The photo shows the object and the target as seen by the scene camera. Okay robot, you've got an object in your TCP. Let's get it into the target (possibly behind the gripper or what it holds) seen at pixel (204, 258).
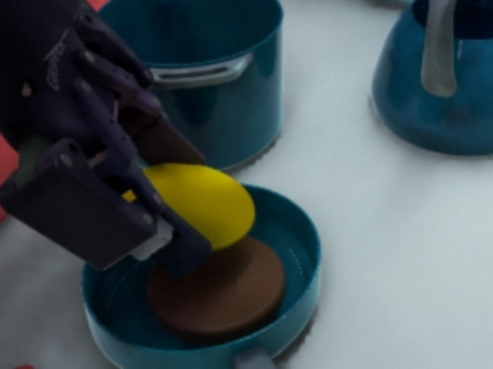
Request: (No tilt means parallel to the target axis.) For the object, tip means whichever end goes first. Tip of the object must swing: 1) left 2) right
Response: 2
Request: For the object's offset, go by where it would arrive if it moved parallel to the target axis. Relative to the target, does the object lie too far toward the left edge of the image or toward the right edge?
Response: It lies too far toward the left edge.
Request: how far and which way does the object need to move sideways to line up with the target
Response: 6.0 mm right
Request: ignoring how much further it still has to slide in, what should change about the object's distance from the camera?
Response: make it closer
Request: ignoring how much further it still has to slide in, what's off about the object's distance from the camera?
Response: it's too far
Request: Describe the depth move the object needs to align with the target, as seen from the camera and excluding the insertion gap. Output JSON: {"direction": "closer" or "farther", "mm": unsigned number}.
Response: {"direction": "closer", "mm": 18.1}
